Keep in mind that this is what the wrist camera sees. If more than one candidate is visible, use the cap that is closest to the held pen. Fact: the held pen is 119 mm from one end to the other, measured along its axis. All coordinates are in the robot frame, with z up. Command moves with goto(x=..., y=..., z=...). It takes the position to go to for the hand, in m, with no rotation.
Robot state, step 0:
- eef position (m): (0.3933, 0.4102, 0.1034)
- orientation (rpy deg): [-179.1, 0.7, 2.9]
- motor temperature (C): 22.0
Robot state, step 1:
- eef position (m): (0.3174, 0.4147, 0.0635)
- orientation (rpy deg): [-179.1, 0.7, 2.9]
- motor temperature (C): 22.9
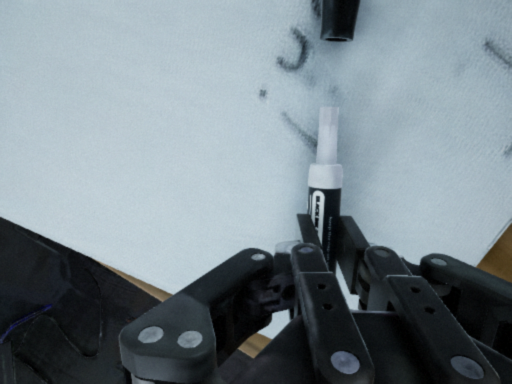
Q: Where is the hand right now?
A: (0.3174, 0.4147, 0.0635)
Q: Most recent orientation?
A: [-179.1, 0.7, 2.9]
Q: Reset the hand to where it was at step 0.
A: goto(x=0.3933, y=0.4102, z=0.1034)
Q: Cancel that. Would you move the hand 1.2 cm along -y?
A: goto(x=0.3174, y=0.4027, z=0.0635)
